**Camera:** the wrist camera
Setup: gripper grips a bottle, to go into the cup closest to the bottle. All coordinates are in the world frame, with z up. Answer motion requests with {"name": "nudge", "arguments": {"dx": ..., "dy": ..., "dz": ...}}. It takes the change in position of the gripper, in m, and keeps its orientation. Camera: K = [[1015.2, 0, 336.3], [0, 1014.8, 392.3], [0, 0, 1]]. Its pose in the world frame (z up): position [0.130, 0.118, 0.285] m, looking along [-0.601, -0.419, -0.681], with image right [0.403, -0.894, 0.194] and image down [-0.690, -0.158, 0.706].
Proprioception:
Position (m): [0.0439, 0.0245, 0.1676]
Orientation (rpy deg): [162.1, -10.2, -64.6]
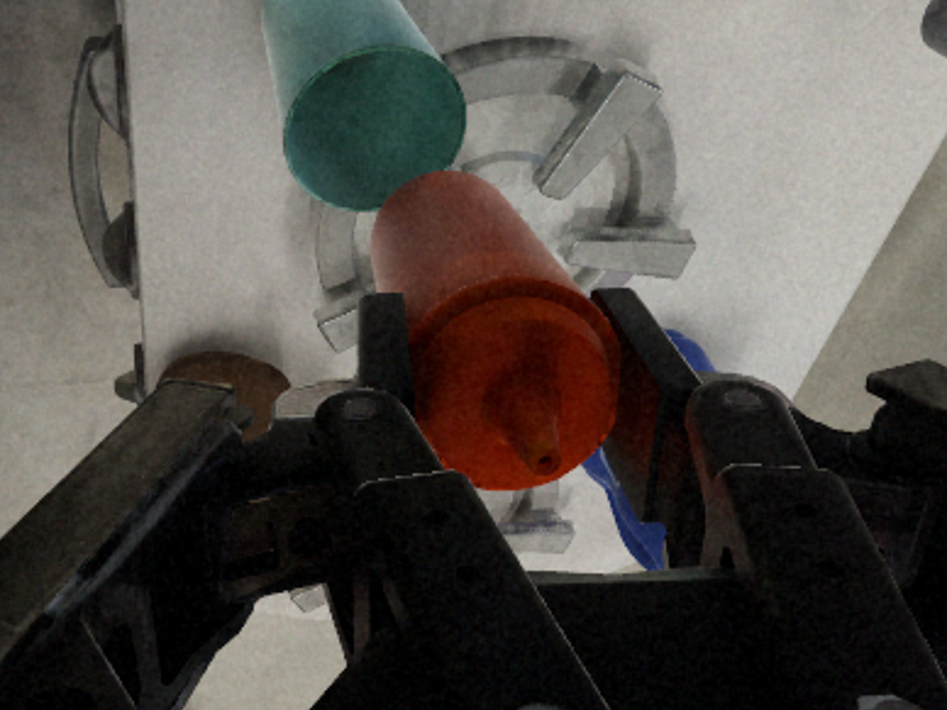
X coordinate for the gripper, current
0.0439

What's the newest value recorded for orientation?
[162.1, -10.2, -64.6]
